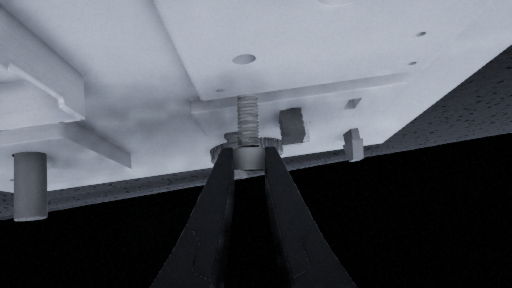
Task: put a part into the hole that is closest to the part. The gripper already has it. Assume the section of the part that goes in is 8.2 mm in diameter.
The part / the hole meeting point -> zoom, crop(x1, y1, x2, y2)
crop(150, 10, 330, 190)
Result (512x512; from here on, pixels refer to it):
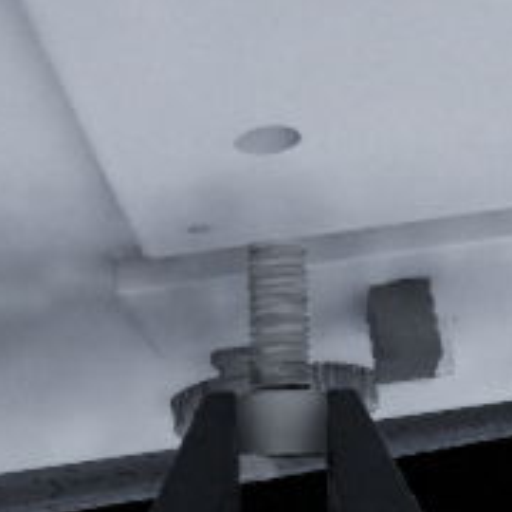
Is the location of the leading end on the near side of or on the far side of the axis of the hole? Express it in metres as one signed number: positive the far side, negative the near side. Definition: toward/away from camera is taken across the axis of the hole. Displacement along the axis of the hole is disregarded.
0.0010
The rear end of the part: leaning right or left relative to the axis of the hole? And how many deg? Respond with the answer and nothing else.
left, 6.5°
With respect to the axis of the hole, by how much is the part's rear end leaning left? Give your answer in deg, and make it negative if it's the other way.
6.5
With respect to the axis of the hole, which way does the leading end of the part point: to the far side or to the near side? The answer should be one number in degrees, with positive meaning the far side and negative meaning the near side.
-5.6
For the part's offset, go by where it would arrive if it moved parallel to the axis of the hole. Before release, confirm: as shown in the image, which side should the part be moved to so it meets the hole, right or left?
Right
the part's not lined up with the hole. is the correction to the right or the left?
to the right
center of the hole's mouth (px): [267, 142]
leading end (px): [277, 247]
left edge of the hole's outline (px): [235, 146]
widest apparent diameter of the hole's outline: 64 px
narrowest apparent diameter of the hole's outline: 28 px
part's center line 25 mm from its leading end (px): [282, 432]
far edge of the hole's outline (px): [269, 155]
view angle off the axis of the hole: 64.7°
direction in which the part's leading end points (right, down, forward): [-0.03, -0.99, 0.13]
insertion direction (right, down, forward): [-0.14, -0.96, 0.22]
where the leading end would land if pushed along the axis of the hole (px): [262, 145]
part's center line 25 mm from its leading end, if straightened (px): [302, 427]
